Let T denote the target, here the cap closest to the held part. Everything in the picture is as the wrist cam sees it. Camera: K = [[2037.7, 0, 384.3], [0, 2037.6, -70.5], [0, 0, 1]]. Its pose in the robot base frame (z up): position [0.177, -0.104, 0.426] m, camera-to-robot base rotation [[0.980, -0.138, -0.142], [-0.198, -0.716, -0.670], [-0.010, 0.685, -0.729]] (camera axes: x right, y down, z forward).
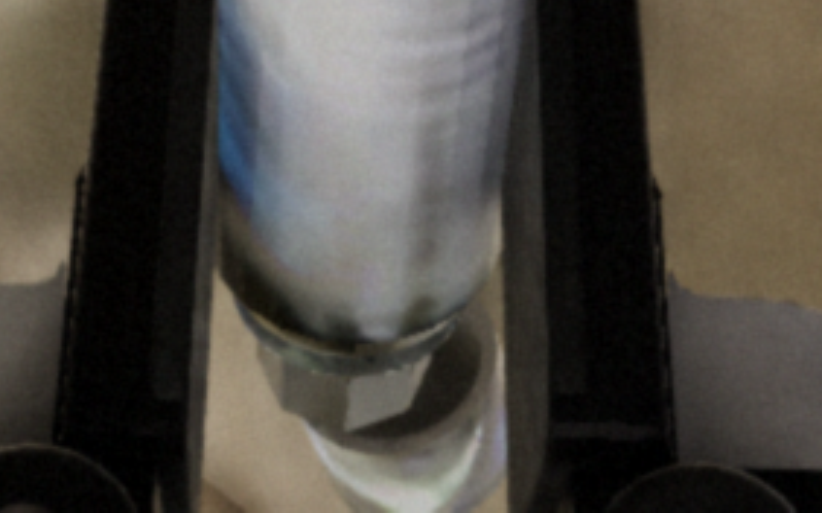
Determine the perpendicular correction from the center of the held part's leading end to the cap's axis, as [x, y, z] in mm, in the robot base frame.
[2.2, 0.2, -4.9]
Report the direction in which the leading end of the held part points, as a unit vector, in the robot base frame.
[-0.25, -0.97, 0.02]
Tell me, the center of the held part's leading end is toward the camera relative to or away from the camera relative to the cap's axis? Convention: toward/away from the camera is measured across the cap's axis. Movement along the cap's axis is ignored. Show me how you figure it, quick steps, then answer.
Leading end at (343, 358), cap at (392, 358)
Gap along the axis ≈ 8.4 mm
Pushed straight in, it lands at (365, 414)
Its miss has a component of 41.7 px toward the camera
Scale that way ≈ 10.46 px/mm
Offset = 41.7 / 10.46 = 4.0 mm
Final answer: Toward
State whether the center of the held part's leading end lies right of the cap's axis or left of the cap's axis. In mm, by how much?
Left, 3.6 mm
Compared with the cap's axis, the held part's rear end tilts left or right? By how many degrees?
Right, 15 deg
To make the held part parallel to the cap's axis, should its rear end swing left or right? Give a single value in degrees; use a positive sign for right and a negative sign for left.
-15
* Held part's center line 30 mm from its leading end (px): (360, 93)
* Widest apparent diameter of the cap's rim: 182 px
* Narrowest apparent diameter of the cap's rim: 152 px
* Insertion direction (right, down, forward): [0.20, 0.68, 0.70]
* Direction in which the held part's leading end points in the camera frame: [-0.05, 0.74, 0.67]
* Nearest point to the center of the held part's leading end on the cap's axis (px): (371, 301)
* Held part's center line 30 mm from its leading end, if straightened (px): (249, 119)
